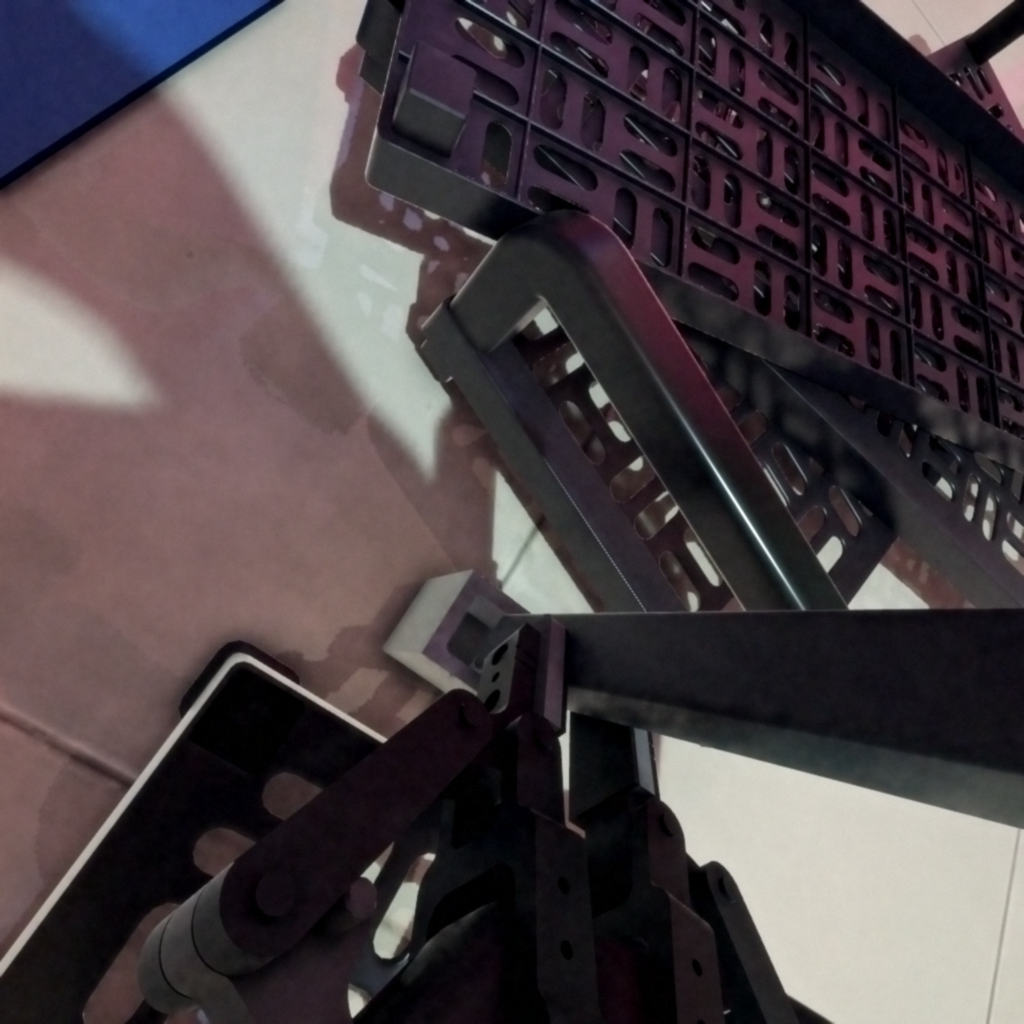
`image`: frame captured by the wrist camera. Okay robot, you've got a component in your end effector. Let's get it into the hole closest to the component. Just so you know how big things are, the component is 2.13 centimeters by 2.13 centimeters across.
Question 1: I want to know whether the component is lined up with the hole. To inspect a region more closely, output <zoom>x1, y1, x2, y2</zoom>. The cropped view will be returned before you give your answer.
<zoom>390, 530, 670, 810</zoom>
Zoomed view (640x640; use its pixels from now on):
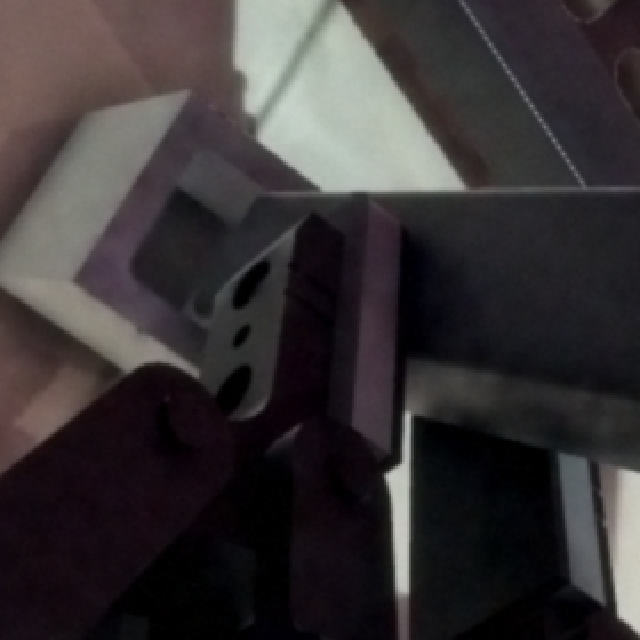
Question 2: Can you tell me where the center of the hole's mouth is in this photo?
(221, 247)
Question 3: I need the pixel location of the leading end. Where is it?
(279, 286)
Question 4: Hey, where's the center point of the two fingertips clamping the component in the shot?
(410, 352)
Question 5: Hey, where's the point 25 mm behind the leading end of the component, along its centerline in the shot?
(360, 296)
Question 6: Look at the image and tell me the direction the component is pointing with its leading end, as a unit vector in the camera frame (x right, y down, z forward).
[-0.43, 0.15, 0.89]
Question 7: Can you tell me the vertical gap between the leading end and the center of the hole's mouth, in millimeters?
2.3
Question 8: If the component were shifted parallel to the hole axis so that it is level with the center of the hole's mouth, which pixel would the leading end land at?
(272, 286)
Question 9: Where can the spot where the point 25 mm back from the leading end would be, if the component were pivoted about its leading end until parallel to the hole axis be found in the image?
(361, 293)
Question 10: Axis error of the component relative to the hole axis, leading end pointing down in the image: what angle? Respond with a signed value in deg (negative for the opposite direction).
-1.0
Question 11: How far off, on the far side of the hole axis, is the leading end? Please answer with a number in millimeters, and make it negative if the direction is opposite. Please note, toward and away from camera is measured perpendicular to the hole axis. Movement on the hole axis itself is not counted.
8.8
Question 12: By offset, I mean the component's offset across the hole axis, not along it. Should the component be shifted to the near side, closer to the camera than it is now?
Yes
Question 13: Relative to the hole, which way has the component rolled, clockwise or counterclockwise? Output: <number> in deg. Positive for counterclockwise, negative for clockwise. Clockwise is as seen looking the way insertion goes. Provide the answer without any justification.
0.1
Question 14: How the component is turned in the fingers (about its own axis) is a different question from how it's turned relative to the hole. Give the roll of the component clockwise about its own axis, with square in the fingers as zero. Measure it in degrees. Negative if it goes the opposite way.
0.0
